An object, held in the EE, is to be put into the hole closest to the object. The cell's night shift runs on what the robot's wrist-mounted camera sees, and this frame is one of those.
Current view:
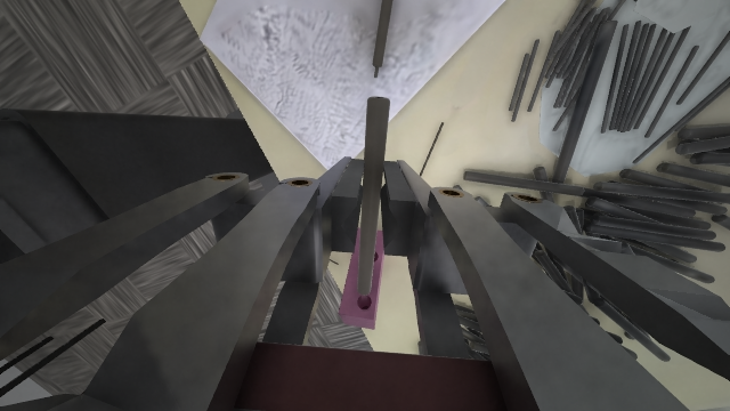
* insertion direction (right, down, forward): [0.05, 0.62, 0.78]

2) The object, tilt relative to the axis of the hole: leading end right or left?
left

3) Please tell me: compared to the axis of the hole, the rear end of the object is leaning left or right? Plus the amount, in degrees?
right, 9°
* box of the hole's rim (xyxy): [357, 294, 371, 309]
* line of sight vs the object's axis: 37°
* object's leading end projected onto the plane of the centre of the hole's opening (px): [365, 298]

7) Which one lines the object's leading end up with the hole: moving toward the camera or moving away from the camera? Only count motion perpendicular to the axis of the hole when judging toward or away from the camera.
toward

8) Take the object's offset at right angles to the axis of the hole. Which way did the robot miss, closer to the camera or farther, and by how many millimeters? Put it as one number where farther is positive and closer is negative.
+2.4 mm
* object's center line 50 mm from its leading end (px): [367, 242]
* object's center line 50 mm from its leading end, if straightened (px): [359, 264]
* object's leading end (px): [363, 290]

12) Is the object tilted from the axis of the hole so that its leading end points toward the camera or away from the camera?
toward

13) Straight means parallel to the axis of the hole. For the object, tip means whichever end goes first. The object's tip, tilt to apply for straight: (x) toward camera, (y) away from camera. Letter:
y
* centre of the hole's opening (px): [364, 302]
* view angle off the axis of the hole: 15°

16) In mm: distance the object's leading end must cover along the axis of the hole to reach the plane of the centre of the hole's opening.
Can't tell exactly from nearly end-on: roughly 15 to 37 mm. A side view would help.
